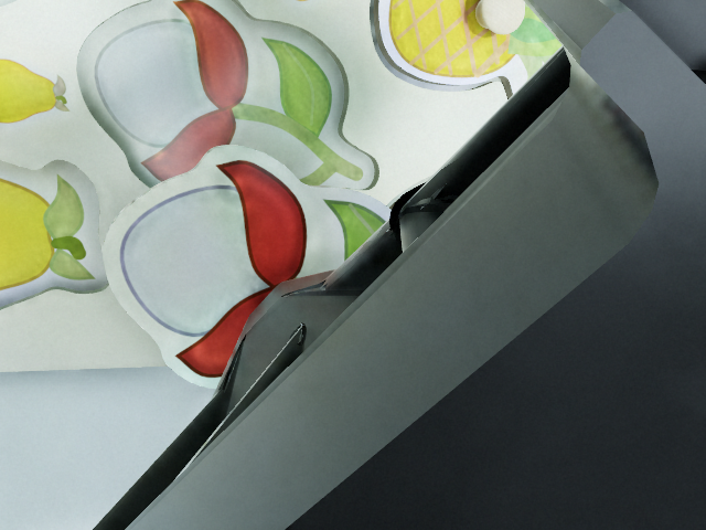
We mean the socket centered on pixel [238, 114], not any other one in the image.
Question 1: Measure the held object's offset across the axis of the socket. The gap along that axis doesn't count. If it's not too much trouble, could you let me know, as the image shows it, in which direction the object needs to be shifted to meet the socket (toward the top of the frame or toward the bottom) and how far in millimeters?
Toward the top of the frame, 37.7 mm
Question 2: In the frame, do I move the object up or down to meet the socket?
up
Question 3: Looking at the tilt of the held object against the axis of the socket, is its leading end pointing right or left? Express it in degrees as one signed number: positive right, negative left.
5
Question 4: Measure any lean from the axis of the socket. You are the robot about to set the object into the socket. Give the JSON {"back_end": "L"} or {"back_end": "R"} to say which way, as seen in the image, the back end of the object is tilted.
{"back_end": "L"}
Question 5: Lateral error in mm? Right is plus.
1.5 mm
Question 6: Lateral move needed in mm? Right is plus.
-1.5 mm
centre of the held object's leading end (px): [287, 291]
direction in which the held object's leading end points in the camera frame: [-0.29, -0.19, 0.94]
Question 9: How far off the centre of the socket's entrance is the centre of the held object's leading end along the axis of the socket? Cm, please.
Can't tell exactly when looking along the axis: about 1.90 to 3.90 cm. A side view would settle it.
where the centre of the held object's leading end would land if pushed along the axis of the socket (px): [247, 263]
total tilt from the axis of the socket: 5°
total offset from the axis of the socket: 3.78 cm
